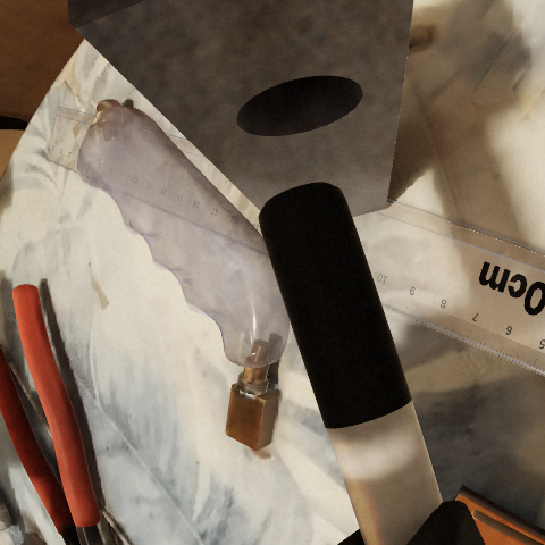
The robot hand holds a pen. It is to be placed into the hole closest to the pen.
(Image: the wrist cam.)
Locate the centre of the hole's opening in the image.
(300, 108)
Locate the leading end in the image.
(297, 196)
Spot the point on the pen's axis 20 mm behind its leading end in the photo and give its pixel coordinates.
(344, 337)
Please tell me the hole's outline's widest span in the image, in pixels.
130
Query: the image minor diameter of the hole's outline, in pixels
53
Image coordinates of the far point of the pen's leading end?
(300, 206)
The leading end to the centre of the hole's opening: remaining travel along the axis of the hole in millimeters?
11.5 mm
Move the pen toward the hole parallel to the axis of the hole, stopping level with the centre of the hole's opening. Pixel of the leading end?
(278, 120)
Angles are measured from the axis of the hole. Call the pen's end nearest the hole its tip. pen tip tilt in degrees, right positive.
-5
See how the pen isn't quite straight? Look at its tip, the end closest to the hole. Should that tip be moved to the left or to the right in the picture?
Right
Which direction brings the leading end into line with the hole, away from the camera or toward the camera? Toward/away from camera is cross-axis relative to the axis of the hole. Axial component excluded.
toward
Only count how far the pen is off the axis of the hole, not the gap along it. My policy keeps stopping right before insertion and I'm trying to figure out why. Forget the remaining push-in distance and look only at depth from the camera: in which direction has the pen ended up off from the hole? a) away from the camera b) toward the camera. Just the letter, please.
a
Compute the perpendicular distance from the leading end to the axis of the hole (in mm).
4.1
